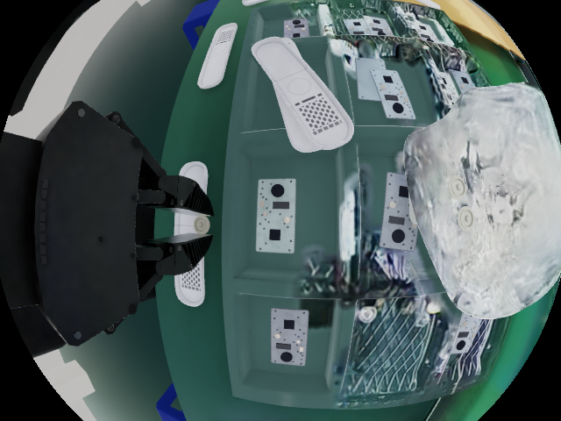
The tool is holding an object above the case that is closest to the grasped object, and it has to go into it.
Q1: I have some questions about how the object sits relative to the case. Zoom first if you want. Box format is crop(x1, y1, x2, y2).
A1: crop(100, 90, 360, 350)
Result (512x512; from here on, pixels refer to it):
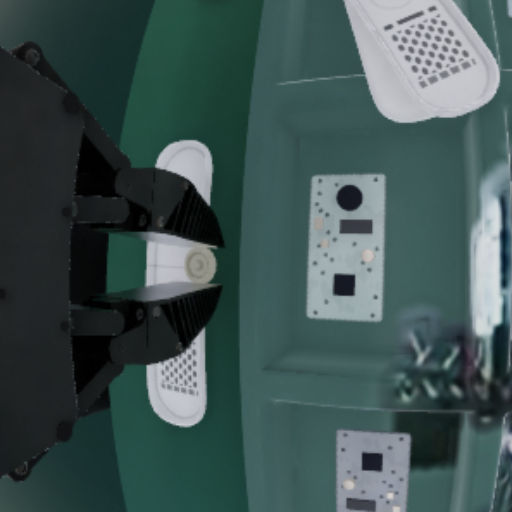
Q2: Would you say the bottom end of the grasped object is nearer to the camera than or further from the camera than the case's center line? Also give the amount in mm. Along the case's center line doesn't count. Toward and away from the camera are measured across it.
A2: 19.9 mm nearer
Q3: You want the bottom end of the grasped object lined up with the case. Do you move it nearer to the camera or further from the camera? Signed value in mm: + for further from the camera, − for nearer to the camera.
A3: +19.9
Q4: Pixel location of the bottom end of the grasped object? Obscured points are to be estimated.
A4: [200, 265]
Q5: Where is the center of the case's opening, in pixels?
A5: [171, 284]
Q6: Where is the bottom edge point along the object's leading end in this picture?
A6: [200, 284]
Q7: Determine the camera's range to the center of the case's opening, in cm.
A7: 20.8 cm
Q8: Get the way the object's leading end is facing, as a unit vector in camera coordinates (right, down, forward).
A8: [0.18, 0.07, 0.98]
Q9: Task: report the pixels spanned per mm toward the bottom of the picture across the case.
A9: 2.0
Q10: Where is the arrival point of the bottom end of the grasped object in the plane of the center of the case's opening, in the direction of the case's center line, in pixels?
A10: [203, 265]
